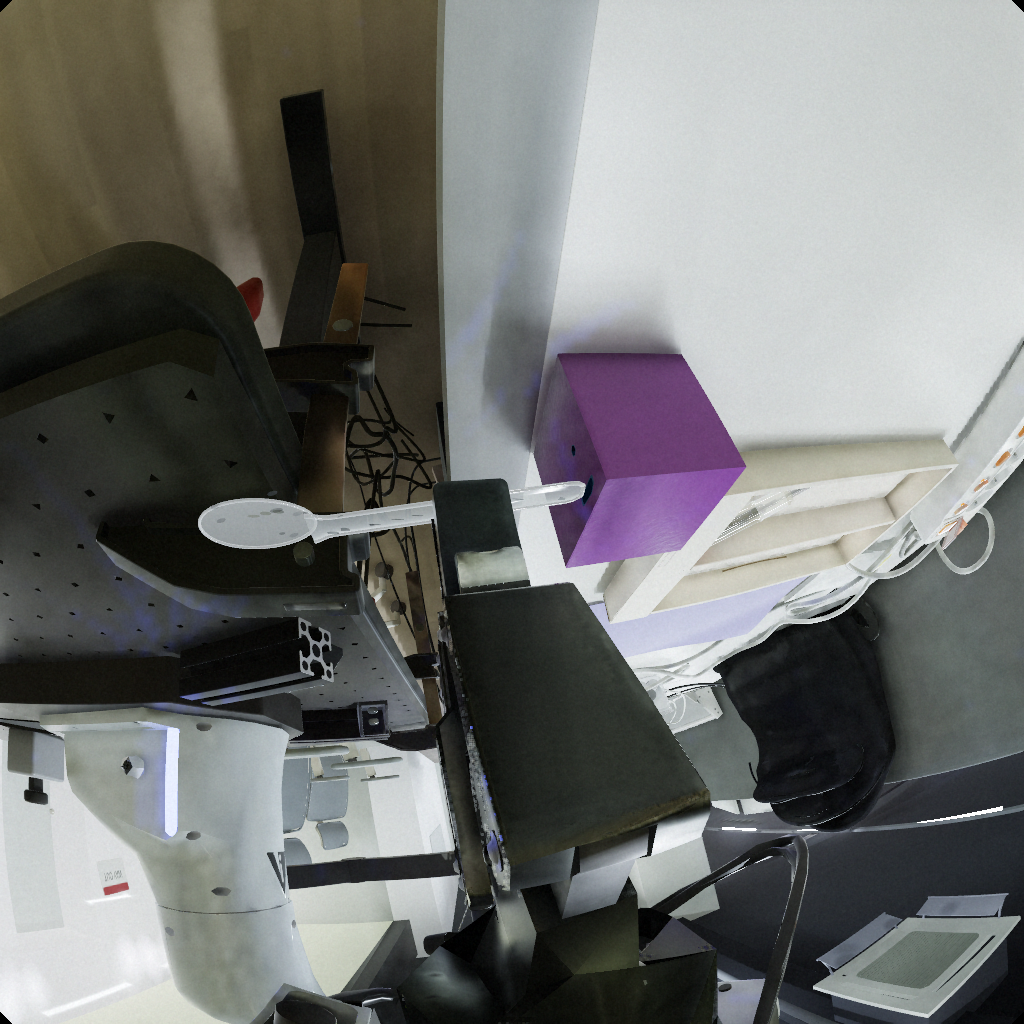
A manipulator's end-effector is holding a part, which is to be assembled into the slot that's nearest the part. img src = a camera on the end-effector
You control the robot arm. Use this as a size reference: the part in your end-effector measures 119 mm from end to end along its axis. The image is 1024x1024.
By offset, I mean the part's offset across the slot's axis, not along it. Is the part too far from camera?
No

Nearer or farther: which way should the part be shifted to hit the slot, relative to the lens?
Farther
